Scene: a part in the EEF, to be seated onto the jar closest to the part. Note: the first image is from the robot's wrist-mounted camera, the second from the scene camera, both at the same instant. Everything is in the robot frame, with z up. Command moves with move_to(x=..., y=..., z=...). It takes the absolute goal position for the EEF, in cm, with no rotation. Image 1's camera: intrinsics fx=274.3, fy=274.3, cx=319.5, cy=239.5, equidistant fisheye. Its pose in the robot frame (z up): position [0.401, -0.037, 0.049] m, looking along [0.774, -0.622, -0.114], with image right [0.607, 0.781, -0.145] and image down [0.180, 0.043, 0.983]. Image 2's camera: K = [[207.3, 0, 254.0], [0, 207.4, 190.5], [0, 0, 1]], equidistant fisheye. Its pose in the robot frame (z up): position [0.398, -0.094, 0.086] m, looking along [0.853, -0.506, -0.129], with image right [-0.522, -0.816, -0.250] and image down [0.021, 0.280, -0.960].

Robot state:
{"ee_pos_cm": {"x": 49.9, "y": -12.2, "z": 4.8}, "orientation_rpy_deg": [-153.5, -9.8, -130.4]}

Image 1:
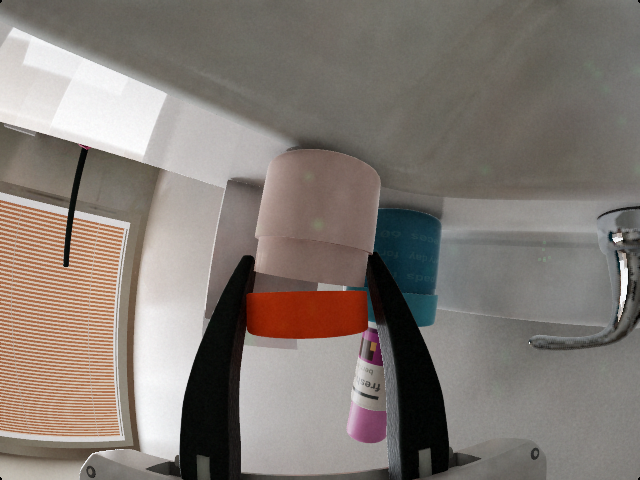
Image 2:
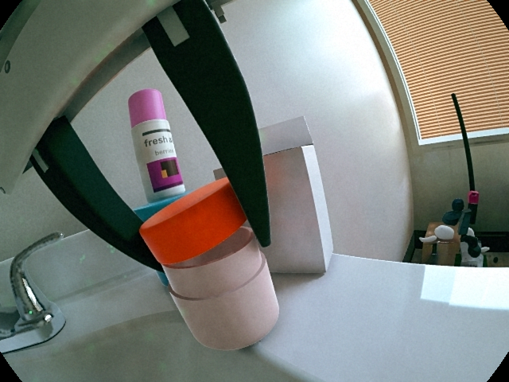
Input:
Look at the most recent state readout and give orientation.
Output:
[-153.5, -9.8, -130.4]
